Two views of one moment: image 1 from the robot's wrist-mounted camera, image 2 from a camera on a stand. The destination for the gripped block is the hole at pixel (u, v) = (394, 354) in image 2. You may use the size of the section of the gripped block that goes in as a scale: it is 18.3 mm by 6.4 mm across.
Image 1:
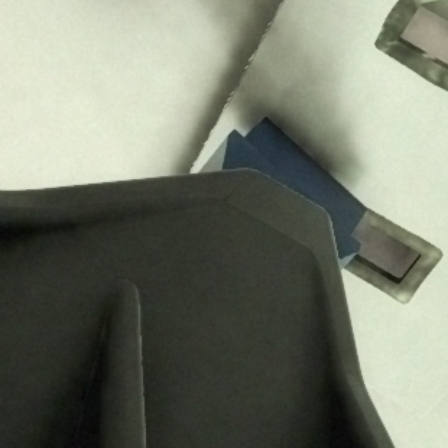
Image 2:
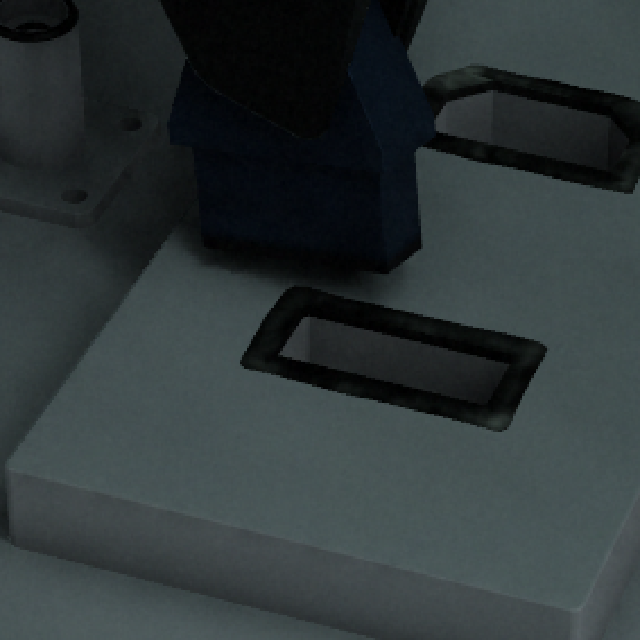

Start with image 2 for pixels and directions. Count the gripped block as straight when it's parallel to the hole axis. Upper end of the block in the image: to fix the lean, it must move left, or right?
right

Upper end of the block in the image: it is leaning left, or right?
left

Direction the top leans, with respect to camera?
Away from the camera.

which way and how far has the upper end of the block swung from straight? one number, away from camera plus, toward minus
+14°

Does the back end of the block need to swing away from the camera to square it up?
No

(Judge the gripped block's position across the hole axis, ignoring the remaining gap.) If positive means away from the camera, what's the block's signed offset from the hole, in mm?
+10.9 mm

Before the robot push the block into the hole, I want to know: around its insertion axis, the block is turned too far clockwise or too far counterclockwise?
Too far clockwise

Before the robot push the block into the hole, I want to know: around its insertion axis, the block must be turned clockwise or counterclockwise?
Counterclockwise

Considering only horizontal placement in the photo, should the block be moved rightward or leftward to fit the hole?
It should be moved rightward.

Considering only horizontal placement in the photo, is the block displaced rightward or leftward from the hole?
It's displaced leftward.

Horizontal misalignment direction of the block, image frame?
left
